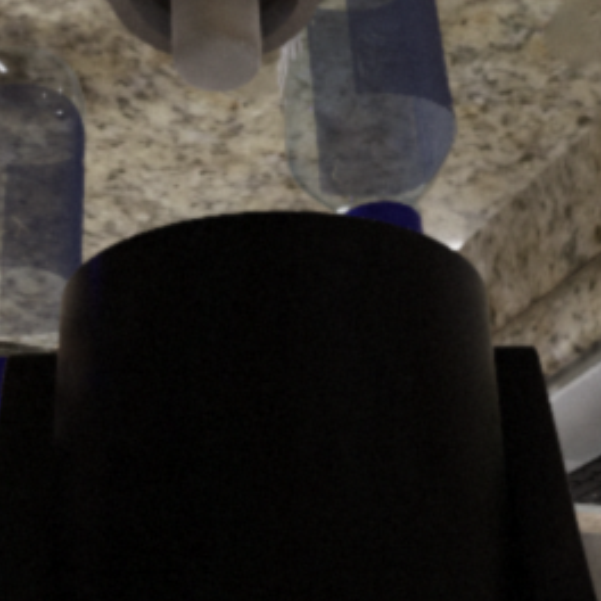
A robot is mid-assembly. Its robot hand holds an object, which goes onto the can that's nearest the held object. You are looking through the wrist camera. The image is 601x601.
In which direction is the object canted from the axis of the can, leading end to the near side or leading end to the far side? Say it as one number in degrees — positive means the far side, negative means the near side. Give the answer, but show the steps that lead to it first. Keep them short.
Leading end at (277, 315)
30 mm back along its center line: (283, 557)
If it were straight, that would be at (292, 552)
The difference has a component of 4.9 px to the far side
At about 2.52 px/mm, that's 4.9 / 2.52 = 1.9 mm
Its tail end leans asin(1.9 / 30) = 4° that way, so its leading end points to the near side
Final answer: -4
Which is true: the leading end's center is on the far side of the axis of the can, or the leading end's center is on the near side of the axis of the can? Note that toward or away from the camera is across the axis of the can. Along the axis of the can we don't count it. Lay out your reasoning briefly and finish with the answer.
Leading end at (277, 315), can at (218, 67)
Gap along the axis ≈ 36.6 mm
Pushed straight on, it lands at (262, 81)
Its miss has a component of 15.2 px to the far side
Scale that way ≈ 5.01 px/mm
Offset = 15.2 / 5.01 = 3.0 mm
Final answer: far side
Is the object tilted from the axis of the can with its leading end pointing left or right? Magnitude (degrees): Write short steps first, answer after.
Leading end at (277, 315)
30 mm back along its center line: (283, 557)
If it were straight, that would be at (292, 552)
The difference has a component of 8.3 px left
At about 8.97 px/mm, that's 8.3 / 8.97 = 0.9 mm
Its tail end leans asin(0.9 / 30) = 2° that way, so its leading end points right
Final answer: right, 2 degrees
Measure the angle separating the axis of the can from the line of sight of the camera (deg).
49 degrees
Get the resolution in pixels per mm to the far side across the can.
5.1
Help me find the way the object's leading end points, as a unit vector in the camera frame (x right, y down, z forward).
[-0.05, -0.93, 0.37]
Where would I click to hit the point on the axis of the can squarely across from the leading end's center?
(228, 305)
